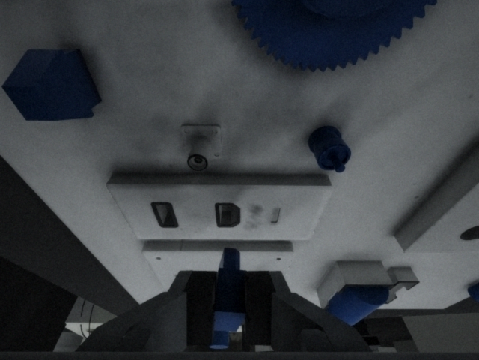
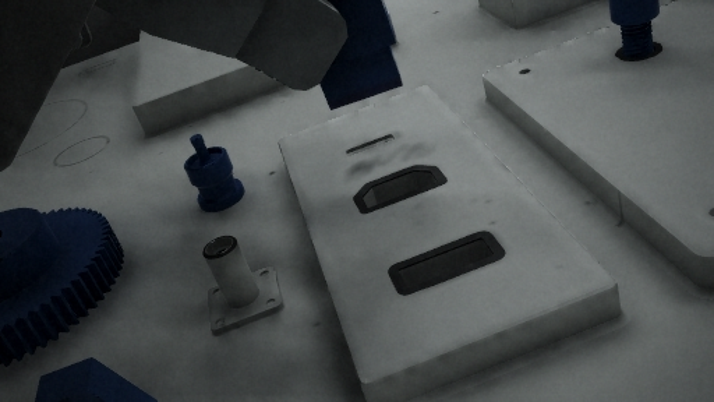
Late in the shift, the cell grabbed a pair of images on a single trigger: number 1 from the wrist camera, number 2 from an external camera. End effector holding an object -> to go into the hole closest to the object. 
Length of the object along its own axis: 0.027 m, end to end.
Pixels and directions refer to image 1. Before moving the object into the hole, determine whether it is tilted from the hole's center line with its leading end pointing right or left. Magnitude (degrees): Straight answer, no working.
0 degrees
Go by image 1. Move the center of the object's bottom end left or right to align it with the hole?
left
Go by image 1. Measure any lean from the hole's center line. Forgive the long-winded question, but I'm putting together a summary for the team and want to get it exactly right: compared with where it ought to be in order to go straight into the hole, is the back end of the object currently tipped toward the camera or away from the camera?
Toward
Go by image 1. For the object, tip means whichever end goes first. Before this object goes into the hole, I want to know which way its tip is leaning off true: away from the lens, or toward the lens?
Away from the lens
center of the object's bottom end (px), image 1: [229, 258]
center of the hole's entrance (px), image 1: [227, 216]
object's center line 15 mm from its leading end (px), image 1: [228, 290]
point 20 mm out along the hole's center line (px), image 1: [226, 247]
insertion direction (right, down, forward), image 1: [0.00, -0.67, 0.74]
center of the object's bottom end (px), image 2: [365, 91]
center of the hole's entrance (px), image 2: [397, 186]
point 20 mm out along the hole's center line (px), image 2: [376, 116]
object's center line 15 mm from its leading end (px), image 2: [344, 33]
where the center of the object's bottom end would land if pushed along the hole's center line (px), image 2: [394, 183]
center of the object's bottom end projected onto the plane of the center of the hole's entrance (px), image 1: [230, 215]
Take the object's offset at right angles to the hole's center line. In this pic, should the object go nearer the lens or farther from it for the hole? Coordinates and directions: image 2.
Nearer
